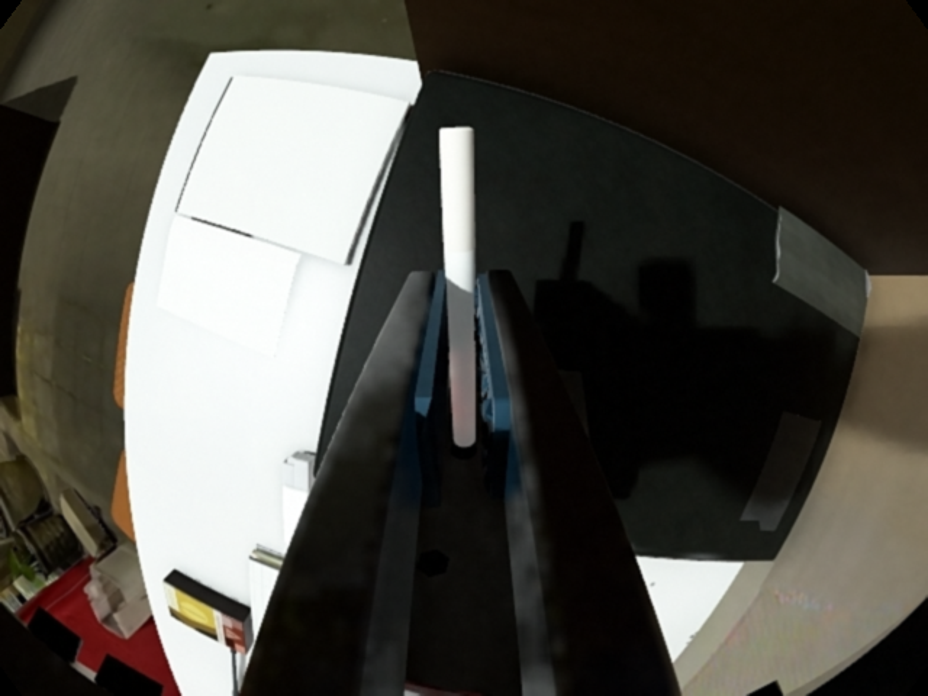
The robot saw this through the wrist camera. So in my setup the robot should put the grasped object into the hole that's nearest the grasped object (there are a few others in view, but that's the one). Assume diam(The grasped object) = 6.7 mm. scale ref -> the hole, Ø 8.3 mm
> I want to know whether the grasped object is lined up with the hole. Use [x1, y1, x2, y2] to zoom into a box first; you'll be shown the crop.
[400, 340, 550, 490]
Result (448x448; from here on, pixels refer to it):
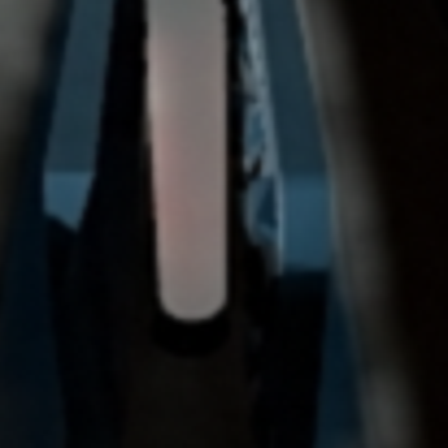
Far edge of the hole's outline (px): [189, 301]
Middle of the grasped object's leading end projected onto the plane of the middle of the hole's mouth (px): [193, 314]
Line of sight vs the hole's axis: 45 deg
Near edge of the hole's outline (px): [190, 357]
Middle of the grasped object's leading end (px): [193, 299]
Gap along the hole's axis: 2.3 mm
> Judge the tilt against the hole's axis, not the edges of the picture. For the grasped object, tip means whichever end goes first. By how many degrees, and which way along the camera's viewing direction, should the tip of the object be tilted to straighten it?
5° toward the camera
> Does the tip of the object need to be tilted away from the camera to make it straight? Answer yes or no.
no
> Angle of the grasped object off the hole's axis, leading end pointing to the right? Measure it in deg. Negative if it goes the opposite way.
0
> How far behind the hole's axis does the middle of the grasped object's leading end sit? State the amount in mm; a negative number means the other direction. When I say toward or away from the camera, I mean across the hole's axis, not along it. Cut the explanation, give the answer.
2.2
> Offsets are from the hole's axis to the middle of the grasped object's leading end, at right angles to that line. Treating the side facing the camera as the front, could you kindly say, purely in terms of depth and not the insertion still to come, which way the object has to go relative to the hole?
Toward the front
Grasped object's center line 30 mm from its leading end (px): [186, 71]
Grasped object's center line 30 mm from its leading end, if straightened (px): [188, 55]
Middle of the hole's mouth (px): [190, 328]
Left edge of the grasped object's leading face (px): [160, 299]
